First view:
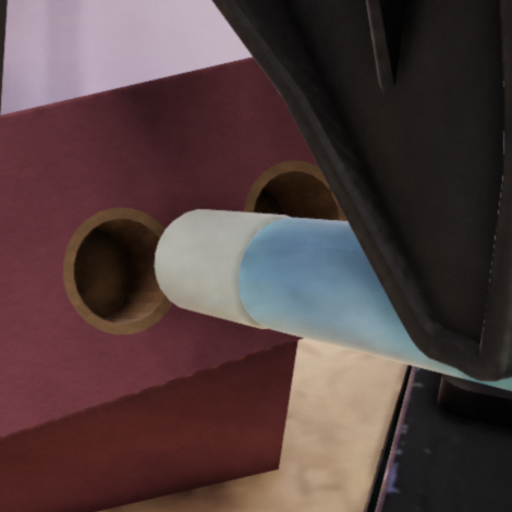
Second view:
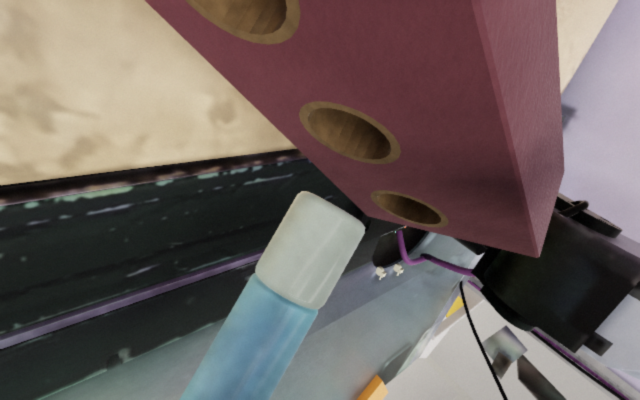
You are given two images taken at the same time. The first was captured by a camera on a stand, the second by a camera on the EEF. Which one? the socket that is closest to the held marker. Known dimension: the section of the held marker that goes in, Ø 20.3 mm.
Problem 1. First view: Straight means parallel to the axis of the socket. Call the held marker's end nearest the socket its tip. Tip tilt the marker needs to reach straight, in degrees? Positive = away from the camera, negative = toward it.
+6°
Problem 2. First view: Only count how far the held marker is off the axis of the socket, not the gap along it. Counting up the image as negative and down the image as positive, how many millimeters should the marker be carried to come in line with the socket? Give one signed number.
+1.0 mm
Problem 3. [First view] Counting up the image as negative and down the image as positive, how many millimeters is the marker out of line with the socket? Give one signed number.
-1.0 mm
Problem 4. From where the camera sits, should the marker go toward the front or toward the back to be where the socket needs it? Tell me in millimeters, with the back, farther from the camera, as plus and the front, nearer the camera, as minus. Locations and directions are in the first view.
-7.2 mm
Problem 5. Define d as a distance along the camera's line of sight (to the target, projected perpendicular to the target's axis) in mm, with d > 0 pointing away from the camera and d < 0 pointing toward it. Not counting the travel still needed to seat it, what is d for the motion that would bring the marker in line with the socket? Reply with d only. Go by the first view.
-7.2
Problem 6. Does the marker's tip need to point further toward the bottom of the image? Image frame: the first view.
Yes
